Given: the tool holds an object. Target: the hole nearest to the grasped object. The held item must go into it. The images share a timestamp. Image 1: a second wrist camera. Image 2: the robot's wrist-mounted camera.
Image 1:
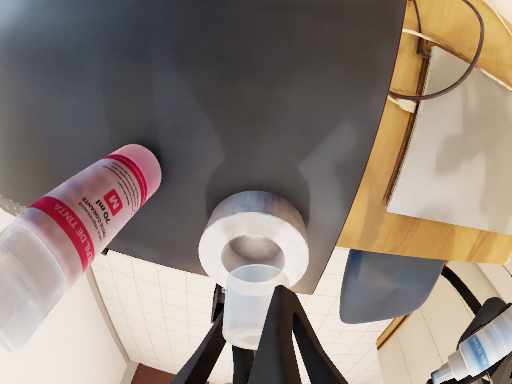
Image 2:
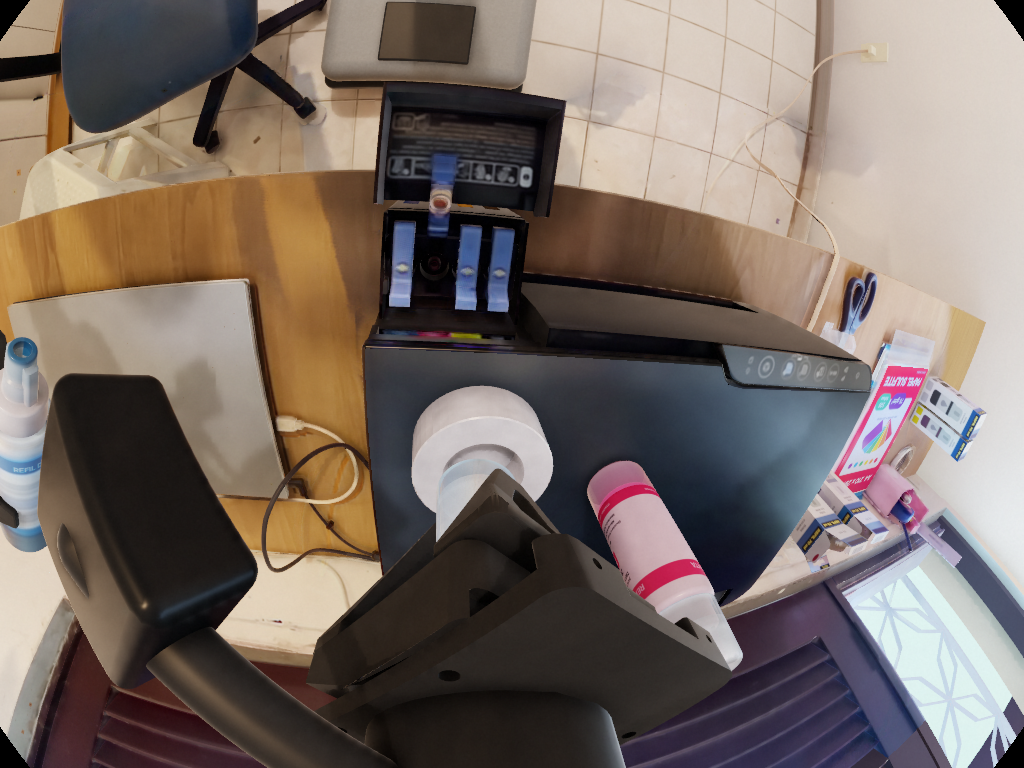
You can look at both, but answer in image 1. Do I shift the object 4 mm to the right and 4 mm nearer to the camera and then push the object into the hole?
Not yet. That move goes the wrong way. Tilt the object's back end 4 deg to the left and 10 deg nearer to the camera, pivoting on its leading end. Shift the object 4 mm to the left and 4 mm nearer to the camera. Then guide it straight in.
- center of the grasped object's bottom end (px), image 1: (257, 282)
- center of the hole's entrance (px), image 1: (252, 260)
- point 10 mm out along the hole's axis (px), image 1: (251, 271)
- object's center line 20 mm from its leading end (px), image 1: (257, 314)
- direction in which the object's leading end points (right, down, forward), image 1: [0.03, -0.58, 0.81]
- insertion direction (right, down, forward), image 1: [0.08, -0.43, 0.90]
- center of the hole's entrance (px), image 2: (483, 476)
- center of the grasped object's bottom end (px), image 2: (477, 493)
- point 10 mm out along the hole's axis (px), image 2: (486, 491)
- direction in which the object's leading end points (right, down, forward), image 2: [-0.11, -0.34, 0.94]
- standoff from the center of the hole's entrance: 15 mm
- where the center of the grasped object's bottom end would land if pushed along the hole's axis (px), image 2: (474, 471)
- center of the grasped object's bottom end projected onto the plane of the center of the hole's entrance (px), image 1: (259, 265)
